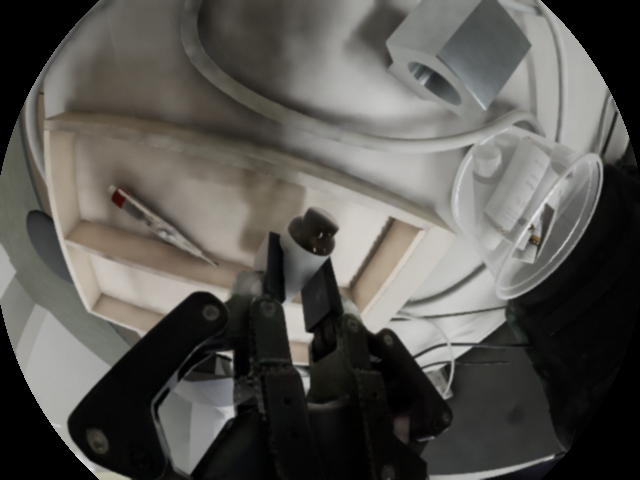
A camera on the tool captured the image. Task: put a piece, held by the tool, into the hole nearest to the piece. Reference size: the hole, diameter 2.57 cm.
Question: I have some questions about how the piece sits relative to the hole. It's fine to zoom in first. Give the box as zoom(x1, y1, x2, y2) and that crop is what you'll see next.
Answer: zoom(160, 0, 540, 380)
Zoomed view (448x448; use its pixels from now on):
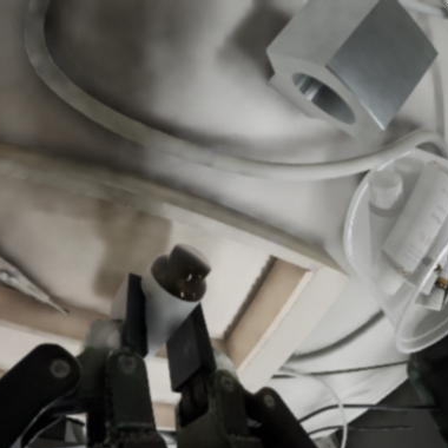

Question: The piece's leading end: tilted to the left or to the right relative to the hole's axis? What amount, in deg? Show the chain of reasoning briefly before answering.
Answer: Leading end at [193, 257]
30 mm back along its center line: [155, 310]
If it were straight, that would be at [155, 309]
The difference has a component of 1.3 px to the right
At about 2.36 px/mm, that's 1.3 / 2.36 = 0.6 mm
Its rear end leans asin(0.6 / 30) = 1° that way, so its leading end points to the left
=> Left, 1°

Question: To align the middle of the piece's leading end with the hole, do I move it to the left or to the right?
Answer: Right

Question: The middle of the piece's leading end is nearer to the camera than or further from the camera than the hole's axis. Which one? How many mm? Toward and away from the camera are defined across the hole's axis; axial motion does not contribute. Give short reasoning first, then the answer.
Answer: Leading end at [193, 257], hole at [323, 98]
Gap along the axis ≈ 73.3 mm
Pushed straight in, it lands at [322, 90]
Its miss has a component of 5.4 px nearer to the camera
Scale that way ≈ 0.92 px/mm
Offset = 5.4 / 0.92 = 5.9 mm
=> Nearer, 5.9 mm

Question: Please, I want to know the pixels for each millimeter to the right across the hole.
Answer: 3.1

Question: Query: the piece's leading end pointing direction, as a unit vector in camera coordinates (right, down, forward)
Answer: [0.52, -0.70, -0.49]

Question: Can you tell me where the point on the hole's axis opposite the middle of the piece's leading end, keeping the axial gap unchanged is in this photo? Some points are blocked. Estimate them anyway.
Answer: [201, 255]

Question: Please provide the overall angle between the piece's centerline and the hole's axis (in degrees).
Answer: 2°
